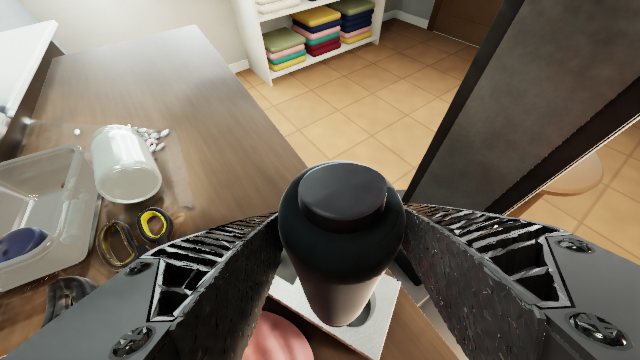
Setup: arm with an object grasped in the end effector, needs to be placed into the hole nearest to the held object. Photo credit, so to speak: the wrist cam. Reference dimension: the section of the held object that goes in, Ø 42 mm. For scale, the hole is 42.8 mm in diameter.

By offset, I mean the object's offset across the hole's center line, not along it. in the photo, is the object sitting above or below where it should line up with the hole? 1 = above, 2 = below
2
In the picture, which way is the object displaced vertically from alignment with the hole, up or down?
Down
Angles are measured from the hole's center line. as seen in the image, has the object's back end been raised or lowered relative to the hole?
it's been raised.
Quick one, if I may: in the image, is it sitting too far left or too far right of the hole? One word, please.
left
